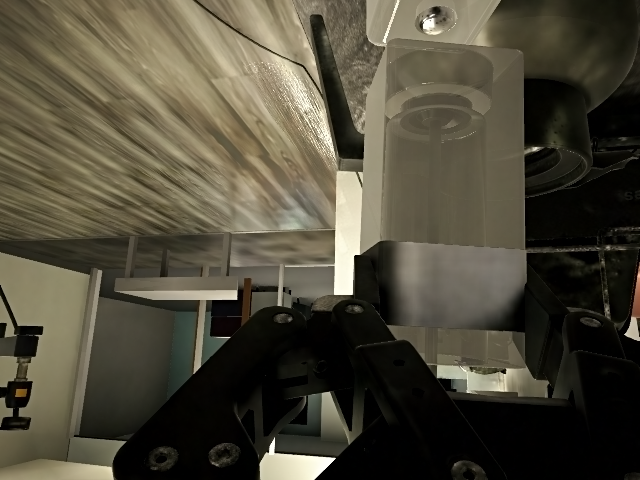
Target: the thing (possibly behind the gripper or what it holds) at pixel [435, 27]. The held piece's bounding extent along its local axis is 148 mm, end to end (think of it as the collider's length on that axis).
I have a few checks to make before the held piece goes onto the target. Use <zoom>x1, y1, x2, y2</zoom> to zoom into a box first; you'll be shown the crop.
<zoom>300, 0, 570, 270</zoom>
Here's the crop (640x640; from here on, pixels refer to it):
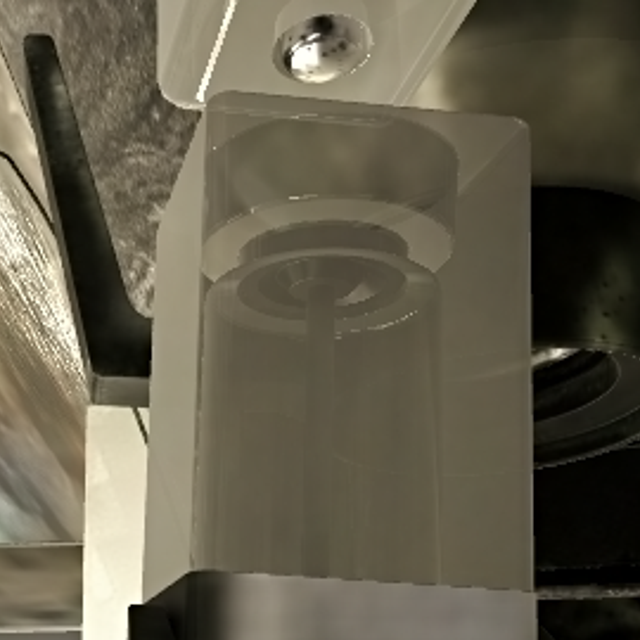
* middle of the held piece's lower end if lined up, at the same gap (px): [326, 183]
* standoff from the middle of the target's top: 22.2 mm
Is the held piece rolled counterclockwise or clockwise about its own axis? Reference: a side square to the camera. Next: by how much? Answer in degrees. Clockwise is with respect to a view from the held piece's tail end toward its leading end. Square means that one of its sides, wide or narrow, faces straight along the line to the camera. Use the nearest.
clockwise, 17°
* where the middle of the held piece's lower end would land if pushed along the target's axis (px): [318, 63]
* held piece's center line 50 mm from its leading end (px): [317, 485]
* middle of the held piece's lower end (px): [323, 181]
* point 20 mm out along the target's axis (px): [326, 171]
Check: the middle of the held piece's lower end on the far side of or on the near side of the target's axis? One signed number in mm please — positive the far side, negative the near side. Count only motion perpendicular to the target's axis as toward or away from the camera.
-0.7
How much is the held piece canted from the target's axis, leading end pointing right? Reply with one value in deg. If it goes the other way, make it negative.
3
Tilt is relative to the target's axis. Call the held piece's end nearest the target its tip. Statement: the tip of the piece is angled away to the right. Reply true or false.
true
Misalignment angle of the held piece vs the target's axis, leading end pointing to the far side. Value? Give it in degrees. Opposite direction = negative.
-5
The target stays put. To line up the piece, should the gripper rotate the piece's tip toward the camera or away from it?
Rotate the tip 5° away from the camera.
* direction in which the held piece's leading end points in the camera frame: [0.05, -0.99, 0.15]
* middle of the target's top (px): [322, 65]
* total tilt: 6°
